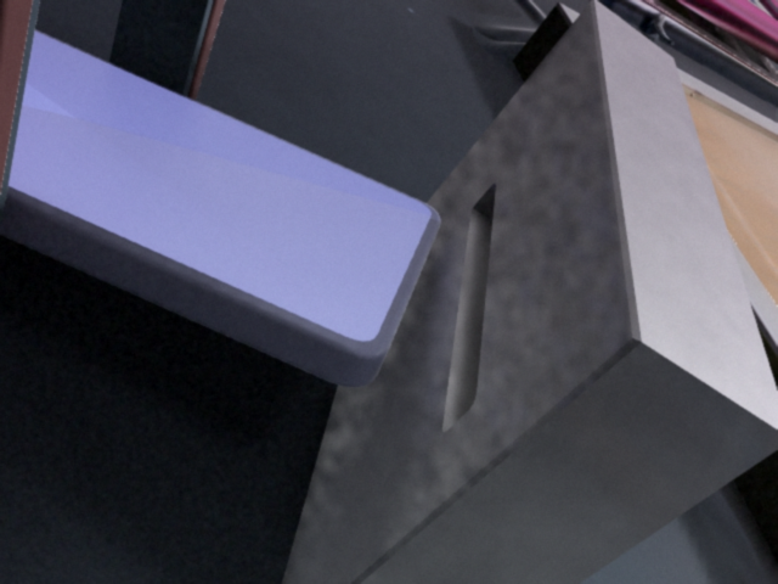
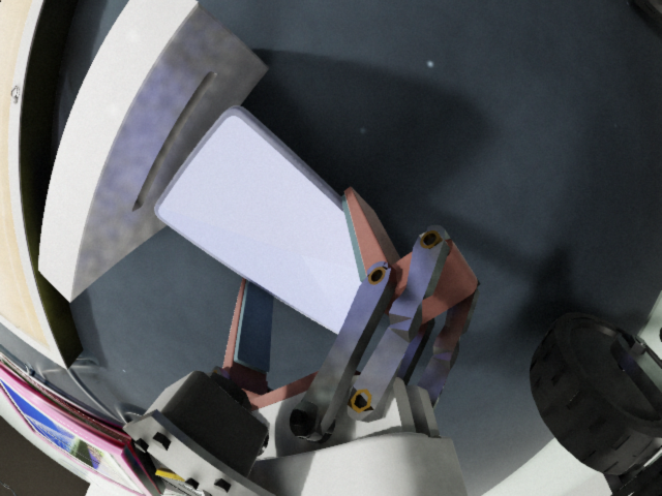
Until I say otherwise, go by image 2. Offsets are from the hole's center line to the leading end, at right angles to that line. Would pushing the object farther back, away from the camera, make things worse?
Yes
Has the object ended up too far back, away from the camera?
Yes
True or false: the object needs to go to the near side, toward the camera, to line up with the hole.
True
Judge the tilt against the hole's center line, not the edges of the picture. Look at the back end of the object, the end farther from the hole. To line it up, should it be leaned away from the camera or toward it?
Toward it
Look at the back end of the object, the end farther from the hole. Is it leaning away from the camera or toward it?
Away
